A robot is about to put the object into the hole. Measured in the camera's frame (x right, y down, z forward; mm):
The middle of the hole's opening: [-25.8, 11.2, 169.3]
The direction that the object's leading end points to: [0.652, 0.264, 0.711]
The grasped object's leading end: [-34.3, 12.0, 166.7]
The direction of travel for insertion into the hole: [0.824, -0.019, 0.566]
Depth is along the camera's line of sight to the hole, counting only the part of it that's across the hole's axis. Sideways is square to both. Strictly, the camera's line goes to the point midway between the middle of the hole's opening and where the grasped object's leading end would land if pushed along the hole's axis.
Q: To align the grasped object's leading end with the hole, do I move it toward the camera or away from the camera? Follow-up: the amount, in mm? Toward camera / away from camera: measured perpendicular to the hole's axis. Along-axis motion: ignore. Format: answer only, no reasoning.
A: 2.7 mm toward
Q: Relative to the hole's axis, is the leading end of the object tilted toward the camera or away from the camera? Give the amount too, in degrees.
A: 14° away
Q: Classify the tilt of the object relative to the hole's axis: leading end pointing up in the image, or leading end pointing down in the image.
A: down
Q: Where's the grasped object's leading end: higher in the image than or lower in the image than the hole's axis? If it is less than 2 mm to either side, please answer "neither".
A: neither
